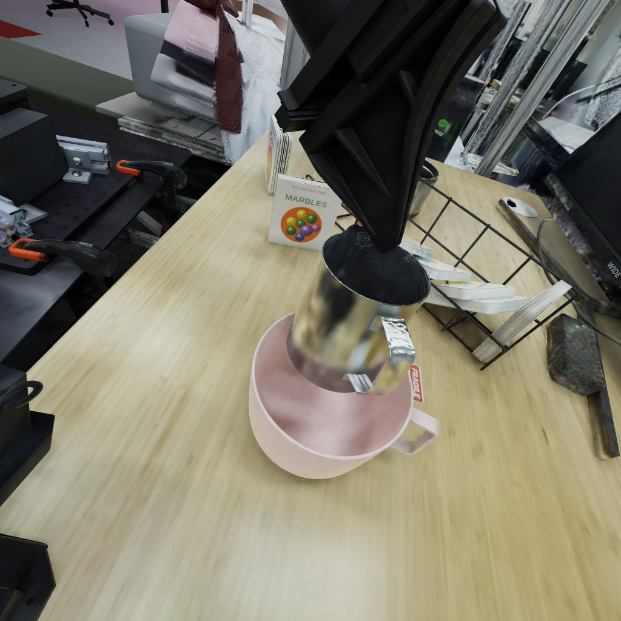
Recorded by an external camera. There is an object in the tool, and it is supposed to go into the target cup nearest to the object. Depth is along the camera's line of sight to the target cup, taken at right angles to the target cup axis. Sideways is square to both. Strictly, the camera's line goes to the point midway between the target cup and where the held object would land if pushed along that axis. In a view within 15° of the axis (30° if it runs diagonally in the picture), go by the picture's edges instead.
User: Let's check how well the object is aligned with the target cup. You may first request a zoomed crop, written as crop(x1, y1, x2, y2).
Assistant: crop(160, 260, 460, 560)
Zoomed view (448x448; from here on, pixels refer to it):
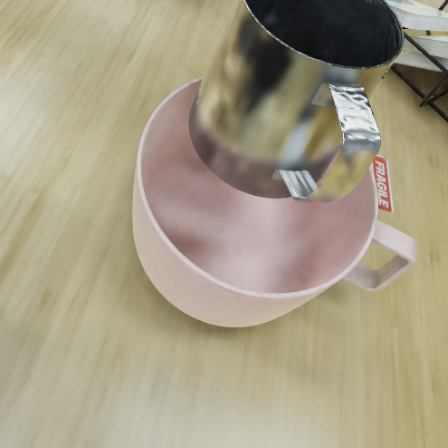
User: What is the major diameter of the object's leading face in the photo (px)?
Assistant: 146
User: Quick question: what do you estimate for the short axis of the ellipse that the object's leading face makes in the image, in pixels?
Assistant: 110
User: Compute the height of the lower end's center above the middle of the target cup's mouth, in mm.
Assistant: 5
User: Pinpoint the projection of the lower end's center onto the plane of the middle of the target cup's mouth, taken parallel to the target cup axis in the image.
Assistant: (256, 140)
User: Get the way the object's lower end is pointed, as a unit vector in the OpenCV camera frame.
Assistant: [-0.25, 0.68, 0.69]
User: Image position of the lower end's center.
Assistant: (259, 134)
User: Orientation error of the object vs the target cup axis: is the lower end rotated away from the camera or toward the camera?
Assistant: Toward
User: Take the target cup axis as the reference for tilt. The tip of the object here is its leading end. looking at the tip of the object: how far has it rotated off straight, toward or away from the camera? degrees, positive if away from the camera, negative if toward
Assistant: -3°
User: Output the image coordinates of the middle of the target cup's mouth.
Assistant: (261, 165)
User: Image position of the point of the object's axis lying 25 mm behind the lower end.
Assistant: (275, 103)
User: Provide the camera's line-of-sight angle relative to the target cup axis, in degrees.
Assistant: 35
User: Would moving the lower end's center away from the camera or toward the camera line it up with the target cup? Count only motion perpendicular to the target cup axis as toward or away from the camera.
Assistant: Toward
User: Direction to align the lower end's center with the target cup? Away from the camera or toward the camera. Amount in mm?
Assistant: 12 mm toward
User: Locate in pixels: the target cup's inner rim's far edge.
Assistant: (301, 89)
